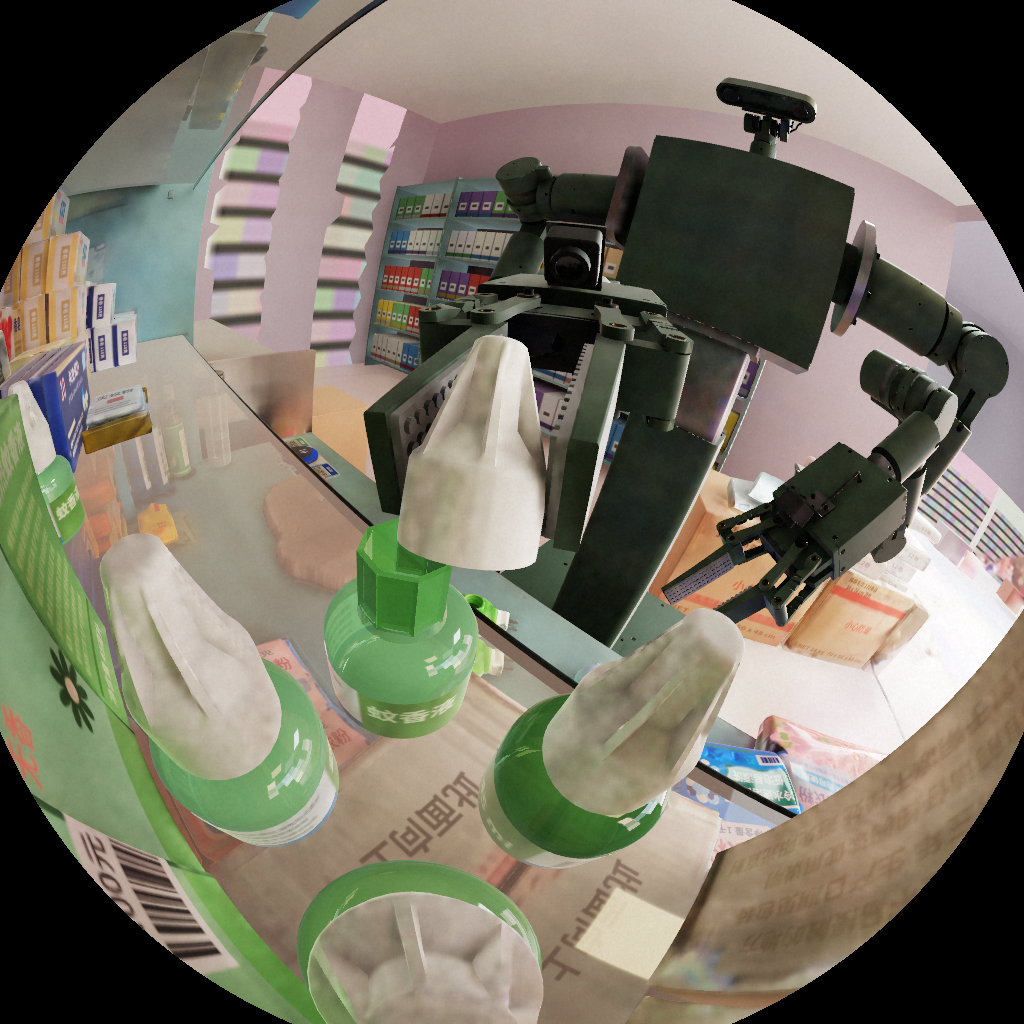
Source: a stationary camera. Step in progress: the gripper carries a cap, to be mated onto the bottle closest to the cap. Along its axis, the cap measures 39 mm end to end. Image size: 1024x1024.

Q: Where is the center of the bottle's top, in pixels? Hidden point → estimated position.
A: [407, 547]
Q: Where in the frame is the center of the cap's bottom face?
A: [466, 545]
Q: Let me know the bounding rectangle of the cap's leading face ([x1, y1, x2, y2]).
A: [396, 526, 536, 572]
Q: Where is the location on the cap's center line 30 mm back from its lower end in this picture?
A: [493, 388]
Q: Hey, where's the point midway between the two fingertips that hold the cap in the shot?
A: [477, 473]
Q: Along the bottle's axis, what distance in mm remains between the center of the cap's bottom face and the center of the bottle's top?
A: 7 mm
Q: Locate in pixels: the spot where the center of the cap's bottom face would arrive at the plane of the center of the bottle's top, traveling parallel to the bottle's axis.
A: [461, 571]
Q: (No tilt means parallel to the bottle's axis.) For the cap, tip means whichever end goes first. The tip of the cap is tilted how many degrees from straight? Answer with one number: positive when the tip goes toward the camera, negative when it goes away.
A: +20.8°
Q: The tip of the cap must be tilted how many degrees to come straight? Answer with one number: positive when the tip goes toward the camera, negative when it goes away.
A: -20.8°
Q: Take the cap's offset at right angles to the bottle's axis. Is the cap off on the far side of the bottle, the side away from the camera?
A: No
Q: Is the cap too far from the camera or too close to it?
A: Too close to the camera, by 5 mm.
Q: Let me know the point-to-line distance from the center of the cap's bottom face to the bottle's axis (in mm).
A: 13 mm
